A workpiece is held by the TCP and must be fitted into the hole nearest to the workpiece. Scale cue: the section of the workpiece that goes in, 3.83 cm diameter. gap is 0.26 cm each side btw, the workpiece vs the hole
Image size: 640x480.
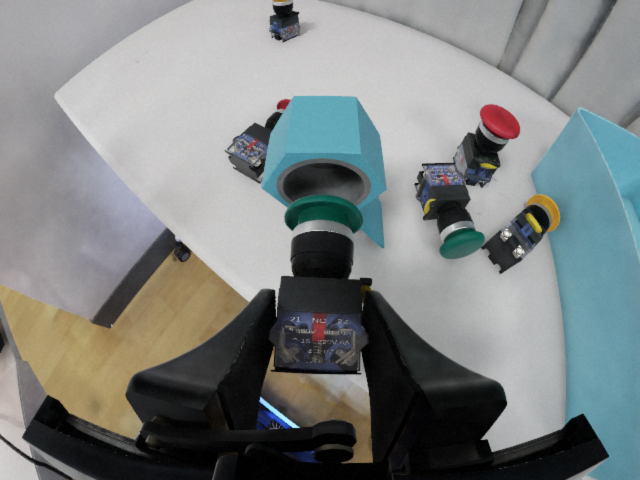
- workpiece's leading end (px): (323, 212)
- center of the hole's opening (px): (323, 188)
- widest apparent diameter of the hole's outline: 82 px
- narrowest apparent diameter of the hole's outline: 46 px
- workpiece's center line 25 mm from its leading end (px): (321, 259)

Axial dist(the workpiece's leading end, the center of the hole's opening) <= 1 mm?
no
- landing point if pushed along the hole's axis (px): (324, 185)
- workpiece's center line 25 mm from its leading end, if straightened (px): (322, 259)

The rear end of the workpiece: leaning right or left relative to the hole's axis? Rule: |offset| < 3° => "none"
none

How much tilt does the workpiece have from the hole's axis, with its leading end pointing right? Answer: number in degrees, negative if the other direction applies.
1

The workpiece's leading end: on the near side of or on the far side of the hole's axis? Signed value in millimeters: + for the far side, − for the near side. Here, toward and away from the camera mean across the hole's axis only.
-3.4
